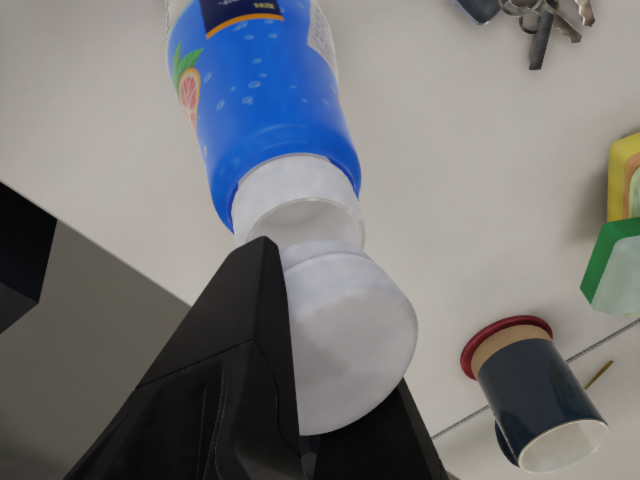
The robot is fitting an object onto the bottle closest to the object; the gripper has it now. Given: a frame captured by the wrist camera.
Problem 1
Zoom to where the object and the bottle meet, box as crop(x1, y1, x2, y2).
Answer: crop(130, 120, 490, 480)
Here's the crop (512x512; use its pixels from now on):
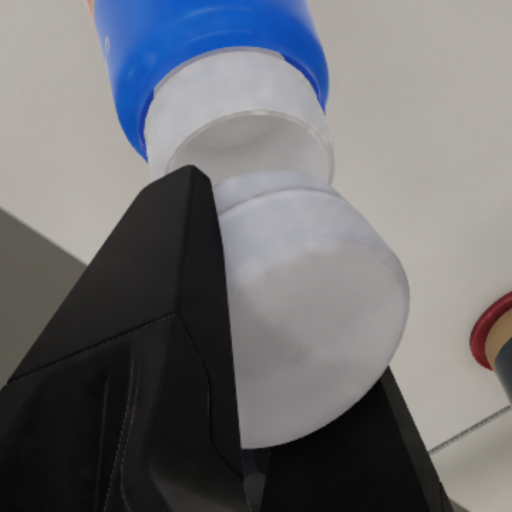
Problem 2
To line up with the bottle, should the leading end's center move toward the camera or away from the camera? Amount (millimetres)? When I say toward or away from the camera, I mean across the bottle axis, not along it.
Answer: toward, 2.5 mm
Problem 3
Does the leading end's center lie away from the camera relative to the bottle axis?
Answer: yes
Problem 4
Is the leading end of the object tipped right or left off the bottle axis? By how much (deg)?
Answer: left, 16°
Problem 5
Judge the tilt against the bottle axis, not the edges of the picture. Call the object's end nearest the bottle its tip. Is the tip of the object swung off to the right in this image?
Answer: No.
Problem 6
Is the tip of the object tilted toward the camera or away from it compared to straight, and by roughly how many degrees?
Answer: Away from the camera, 5°
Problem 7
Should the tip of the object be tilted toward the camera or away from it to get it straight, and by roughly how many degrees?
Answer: Toward the camera, 5°
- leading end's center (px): x=245, y=274
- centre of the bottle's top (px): x=248, y=180
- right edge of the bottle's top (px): x=334, y=157
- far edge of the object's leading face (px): x=270, y=354
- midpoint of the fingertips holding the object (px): x=247, y=242
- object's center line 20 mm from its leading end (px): x=302, y=351
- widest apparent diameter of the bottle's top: 179 px
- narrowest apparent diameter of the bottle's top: 134 px
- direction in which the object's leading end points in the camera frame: [-0.44, -0.47, 0.76]
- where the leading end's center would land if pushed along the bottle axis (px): x=226, y=196
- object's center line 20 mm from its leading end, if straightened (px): x=269, y=372
